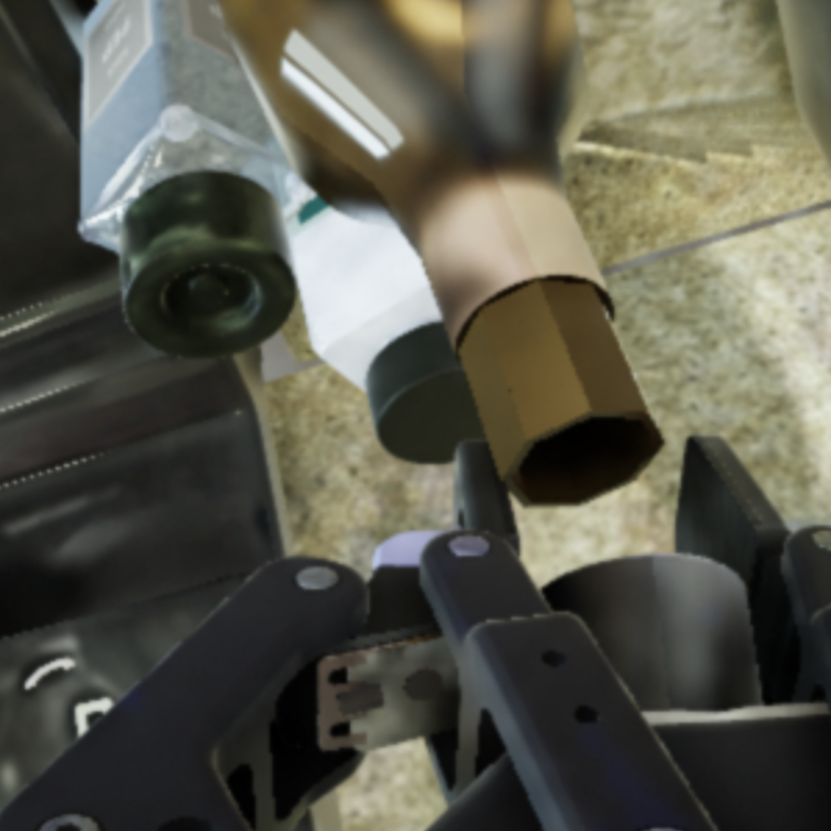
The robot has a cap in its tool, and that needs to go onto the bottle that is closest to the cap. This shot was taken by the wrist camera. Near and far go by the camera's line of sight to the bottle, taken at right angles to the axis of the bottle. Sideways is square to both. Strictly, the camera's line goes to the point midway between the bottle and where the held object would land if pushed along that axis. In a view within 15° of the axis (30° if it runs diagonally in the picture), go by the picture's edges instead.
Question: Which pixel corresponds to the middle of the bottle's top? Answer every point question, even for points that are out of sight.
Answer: (584, 462)

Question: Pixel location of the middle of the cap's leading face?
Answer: (633, 599)

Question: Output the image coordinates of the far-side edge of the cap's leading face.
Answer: (646, 639)

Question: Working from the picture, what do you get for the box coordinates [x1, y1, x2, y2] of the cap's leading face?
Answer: [523, 548, 744, 642]

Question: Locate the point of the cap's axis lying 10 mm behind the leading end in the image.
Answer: (640, 668)

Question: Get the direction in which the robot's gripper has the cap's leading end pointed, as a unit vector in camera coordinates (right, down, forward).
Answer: [0.04, -0.83, 0.56]

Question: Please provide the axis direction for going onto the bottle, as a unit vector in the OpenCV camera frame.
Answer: [-0.16, -0.79, 0.59]

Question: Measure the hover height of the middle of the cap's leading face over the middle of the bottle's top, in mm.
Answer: 23.1 mm

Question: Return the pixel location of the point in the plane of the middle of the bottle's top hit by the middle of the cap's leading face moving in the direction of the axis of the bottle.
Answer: (584, 462)

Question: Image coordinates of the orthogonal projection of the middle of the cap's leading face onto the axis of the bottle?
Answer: (633, 599)

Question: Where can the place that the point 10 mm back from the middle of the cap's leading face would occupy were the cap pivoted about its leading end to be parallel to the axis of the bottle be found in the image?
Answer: (655, 665)

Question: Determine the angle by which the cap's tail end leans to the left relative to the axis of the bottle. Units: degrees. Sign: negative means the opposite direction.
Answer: 12

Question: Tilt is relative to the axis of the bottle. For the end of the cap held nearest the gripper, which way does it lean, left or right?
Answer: left
